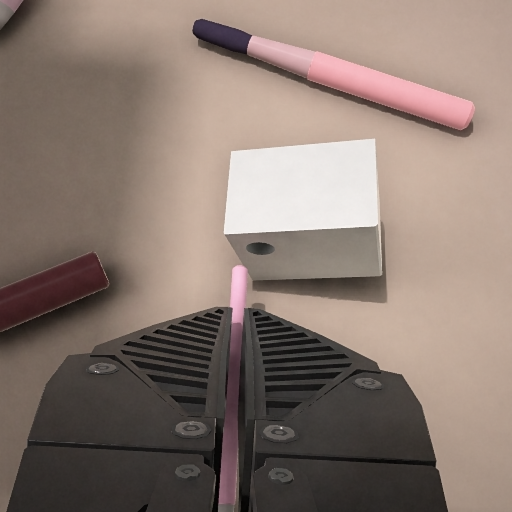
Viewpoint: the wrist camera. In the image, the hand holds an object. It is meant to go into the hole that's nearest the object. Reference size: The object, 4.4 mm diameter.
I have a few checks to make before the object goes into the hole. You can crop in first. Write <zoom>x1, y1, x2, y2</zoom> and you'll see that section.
<zoom>120, 190, 280, 350</zoom>
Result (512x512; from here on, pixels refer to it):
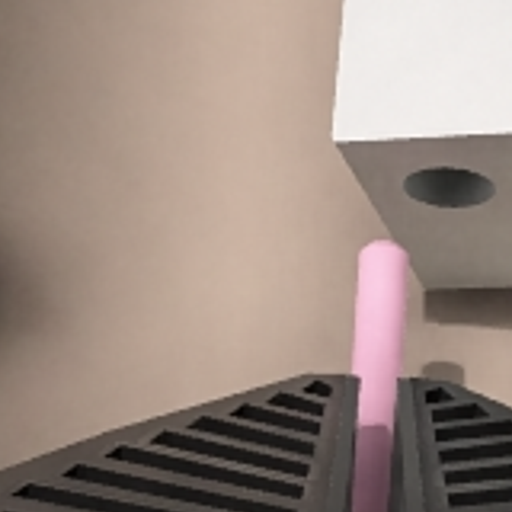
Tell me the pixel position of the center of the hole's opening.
(449, 188)
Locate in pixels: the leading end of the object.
(384, 247)
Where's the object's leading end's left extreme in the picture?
(360, 245)
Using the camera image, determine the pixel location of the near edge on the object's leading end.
(385, 237)
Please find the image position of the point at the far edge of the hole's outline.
(447, 207)
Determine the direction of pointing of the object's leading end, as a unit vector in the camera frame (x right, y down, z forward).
[0.04, -0.91, 0.42]
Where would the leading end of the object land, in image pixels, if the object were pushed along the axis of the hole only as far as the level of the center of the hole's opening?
(388, 194)
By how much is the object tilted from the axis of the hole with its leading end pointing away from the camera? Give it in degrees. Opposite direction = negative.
0
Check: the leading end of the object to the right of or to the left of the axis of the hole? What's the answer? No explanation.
Left
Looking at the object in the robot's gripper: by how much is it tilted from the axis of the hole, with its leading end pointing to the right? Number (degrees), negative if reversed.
-1
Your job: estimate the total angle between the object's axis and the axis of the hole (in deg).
1°
